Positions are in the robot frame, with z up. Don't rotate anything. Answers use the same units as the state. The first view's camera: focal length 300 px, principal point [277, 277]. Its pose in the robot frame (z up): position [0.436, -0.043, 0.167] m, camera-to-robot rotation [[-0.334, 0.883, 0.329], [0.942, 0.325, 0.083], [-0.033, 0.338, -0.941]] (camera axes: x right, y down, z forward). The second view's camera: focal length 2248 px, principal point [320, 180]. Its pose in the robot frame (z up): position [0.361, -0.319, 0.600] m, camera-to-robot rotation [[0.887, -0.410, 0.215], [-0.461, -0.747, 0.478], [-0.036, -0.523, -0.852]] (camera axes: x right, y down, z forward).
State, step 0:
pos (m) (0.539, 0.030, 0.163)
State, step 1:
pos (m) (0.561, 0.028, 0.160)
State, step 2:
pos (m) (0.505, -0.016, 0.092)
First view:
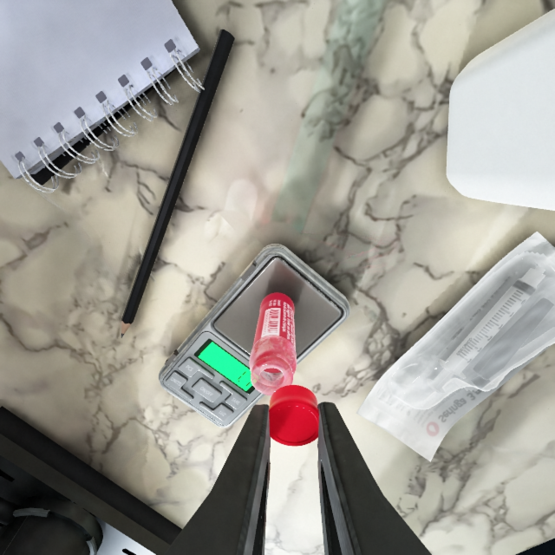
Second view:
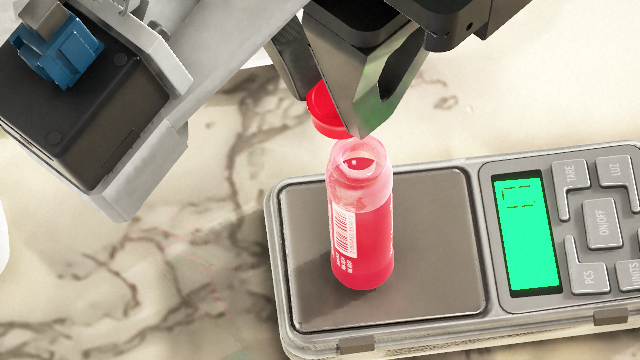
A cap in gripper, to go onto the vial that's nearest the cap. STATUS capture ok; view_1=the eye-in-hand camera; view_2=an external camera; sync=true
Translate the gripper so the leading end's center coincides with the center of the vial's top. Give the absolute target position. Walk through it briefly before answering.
Now at (0.505, -0.016, 0.092)
Move by (0.001, -0.008, -0.010)
x: 0.505 + 0.001 = 0.506
y: -0.016 - 0.008 = -0.024
z: 0.092 - 0.010 = 0.082
=> (0.506, -0.024, 0.082)
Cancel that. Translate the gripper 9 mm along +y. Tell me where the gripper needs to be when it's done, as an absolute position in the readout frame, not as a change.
(0.505, -0.007, 0.092)
